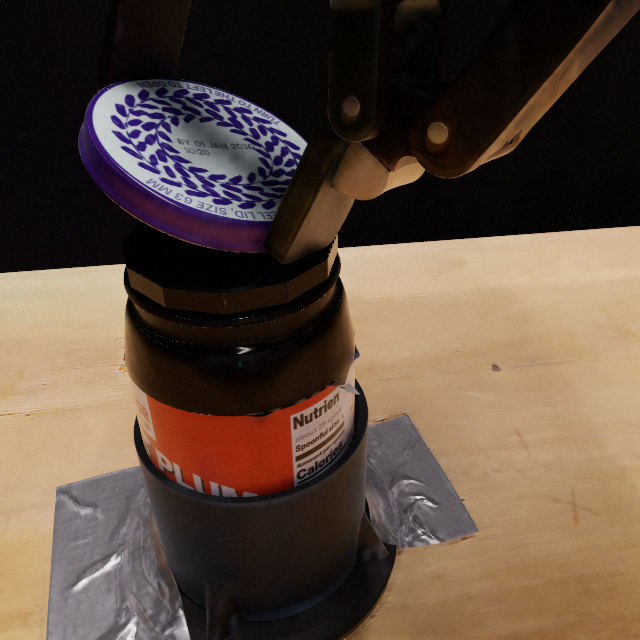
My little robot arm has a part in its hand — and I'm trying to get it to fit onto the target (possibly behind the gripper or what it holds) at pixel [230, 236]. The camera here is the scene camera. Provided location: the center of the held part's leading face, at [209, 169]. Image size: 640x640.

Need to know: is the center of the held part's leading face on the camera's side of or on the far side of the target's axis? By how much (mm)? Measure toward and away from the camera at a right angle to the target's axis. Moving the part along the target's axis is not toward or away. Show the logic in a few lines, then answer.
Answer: Lower end at [209, 169], target at [230, 236]
Gap along the axis ≈ 16.5 mm
Pushed straight on, it lands at [215, 224]
Its miss has a component of 13.1 px away from the camera
Scale that way ≈ 1.57 px/mm
Offset = 13.1 / 1.57 = 8.3 mm
=> Far side, 8.3 mm
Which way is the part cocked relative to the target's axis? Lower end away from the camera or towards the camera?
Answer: Away
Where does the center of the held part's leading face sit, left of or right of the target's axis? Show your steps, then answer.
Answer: Lower end at [209, 169], target at [230, 236]
Gap along the axis ≈ 16.5 mm
Pushed straight on, it lands at [215, 224]
Its miss has a component of 13.9 px left
Scale that way ≈ 3.55 px/mm
Offset = 13.9 / 3.55 = 3.9 mm
=> Left
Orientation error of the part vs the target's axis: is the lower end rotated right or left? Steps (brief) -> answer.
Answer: Lower end at [209, 169]
10 mm back along its center line: [219, 138]
If it were straight, that would be at [204, 133]
The difference has a component of 13.8 px right
At about 3.83 px/mm, that's 13.8 / 3.83 = 3.6 mm
Its tail end leans asin(3.6 / 10) = 21° that way, so its lower end points left
=> Left
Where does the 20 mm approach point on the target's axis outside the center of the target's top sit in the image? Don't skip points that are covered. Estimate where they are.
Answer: [223, 167]
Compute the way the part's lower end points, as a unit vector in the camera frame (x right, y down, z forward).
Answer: [-0.38, 0.66, 0.64]
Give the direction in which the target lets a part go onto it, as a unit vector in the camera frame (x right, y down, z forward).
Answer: [0.01, 0.82, 0.57]
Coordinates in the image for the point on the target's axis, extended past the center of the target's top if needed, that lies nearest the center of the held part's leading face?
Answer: [225, 180]
